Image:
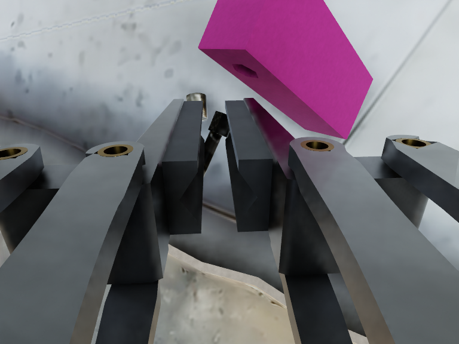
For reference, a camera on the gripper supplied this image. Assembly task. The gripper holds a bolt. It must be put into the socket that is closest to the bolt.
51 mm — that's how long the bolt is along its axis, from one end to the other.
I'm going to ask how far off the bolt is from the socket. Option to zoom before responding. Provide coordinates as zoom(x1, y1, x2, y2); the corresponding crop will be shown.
zoom(140, 30, 290, 180)
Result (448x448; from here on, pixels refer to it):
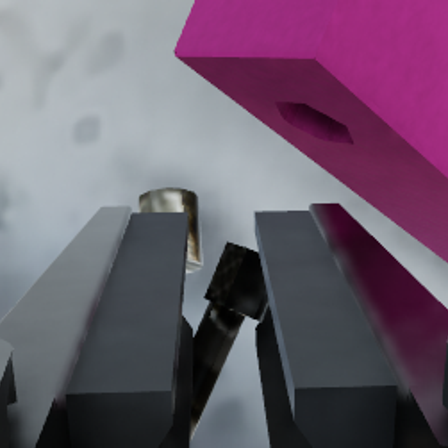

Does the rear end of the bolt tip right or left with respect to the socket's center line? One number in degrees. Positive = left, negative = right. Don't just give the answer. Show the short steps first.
Leading end at (256, 254)
20 mm back along its center line: (200, 385)
If it were straight, that would be at (201, 386)
The difference has a component of 0.6 px left
At about 7.14 px/mm, that's 0.6 / 7.14 = 0.1 mm
Its rear end leans asin(0.1 / 20) = 0° that way
Answer: 0

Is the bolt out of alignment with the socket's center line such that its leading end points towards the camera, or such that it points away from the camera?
Towards

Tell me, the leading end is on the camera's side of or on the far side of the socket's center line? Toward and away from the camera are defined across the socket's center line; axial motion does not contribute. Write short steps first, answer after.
Leading end at (256, 254), socket at (314, 123)
Gap along the axis ≈ 20.3 mm
Pushed straight in, it lands at (314, 118)
Its miss has a component of 4.3 px towards the camera
Scale that way ≈ 2.18 px/mm
Offset = 4.3 / 2.18 = 2.0 mm
Answer: Camera's side
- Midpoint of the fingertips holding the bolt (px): (223, 284)
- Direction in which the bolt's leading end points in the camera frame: [0.40, -0.91, -0.08]
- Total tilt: 3 degrees
